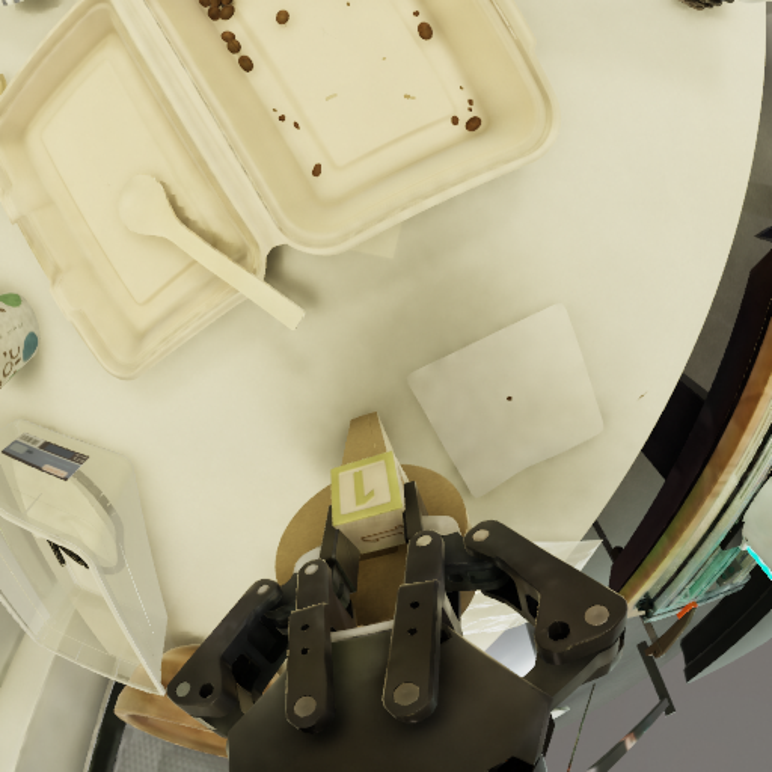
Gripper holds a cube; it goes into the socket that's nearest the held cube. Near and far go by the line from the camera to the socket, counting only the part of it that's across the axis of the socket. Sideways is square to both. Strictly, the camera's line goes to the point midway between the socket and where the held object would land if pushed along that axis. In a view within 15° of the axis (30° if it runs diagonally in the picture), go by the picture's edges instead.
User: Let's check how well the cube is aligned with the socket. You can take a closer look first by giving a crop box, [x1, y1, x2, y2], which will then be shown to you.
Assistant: [320, 460, 510, 650]
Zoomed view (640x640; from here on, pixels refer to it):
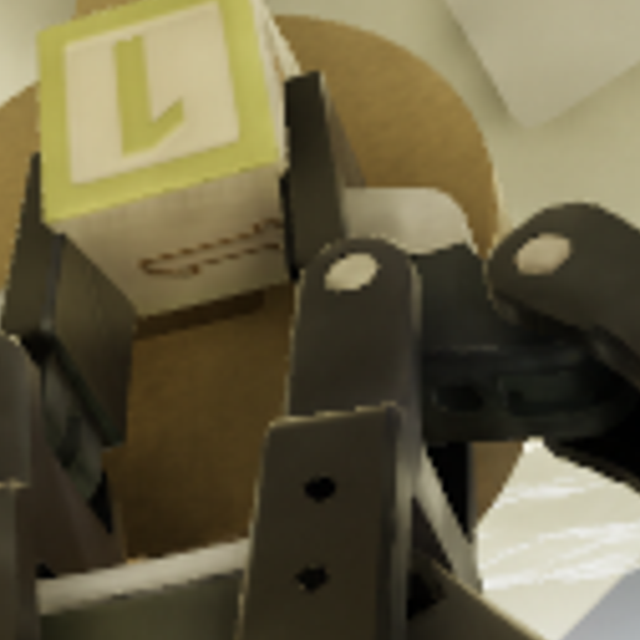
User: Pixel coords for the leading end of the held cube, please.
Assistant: [228, 201]
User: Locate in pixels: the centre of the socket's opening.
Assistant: [151, 247]
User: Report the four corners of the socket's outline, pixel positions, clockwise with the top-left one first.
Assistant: [54, 192], [248, 139], [265, 310], [44, 361]
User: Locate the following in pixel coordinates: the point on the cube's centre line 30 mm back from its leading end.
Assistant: [152, 86]
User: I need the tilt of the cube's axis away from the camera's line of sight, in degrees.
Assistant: 34°
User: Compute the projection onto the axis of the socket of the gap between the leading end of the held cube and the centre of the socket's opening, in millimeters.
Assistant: 3.9 mm
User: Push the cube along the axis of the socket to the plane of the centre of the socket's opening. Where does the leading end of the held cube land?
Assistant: [237, 218]
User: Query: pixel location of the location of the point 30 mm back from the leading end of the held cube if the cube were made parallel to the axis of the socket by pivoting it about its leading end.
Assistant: [149, 52]
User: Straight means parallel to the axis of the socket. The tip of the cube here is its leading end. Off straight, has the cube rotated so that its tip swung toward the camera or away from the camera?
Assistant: Away from the camera
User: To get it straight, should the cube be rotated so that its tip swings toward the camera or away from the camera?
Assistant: Toward the camera
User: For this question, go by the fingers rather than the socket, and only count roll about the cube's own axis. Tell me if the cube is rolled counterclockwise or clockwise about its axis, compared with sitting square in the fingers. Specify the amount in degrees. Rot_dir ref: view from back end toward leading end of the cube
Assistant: Clockwise, 1°
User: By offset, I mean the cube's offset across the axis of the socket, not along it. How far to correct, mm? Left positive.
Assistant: 12.7 mm
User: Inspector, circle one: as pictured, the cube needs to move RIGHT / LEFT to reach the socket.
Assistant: Left
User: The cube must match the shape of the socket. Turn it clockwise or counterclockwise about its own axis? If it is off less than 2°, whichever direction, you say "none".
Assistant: none
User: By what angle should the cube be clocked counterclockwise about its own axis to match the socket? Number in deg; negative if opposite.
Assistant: 0
